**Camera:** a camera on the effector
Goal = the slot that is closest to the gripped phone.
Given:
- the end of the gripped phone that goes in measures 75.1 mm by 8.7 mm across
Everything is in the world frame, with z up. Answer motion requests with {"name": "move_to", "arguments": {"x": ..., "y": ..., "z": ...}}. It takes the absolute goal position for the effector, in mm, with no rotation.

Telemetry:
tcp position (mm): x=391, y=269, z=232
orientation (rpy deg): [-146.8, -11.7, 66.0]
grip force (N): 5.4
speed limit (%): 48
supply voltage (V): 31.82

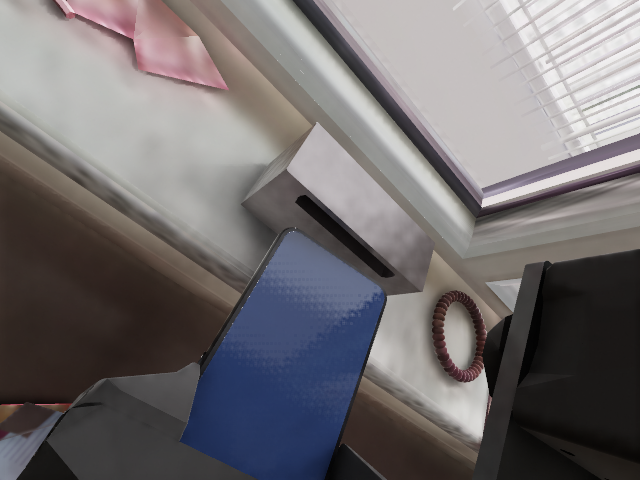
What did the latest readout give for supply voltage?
31.82 V
